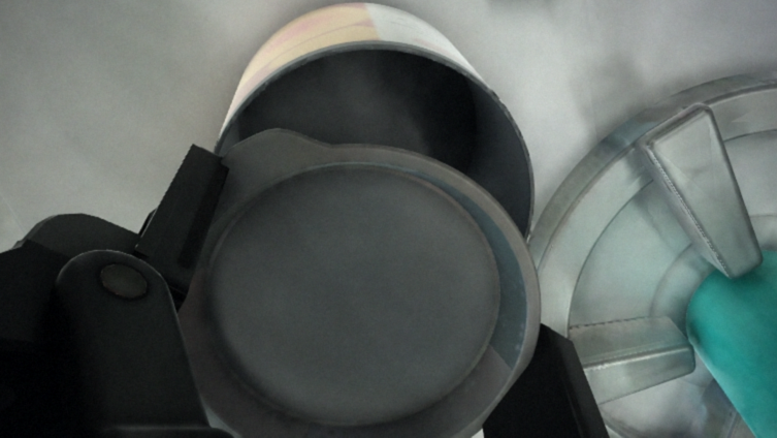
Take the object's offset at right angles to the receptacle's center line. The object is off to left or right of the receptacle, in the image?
Left
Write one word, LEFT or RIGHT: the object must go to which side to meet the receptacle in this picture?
RIGHT
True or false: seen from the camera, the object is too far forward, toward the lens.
False
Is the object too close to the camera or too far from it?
Too far
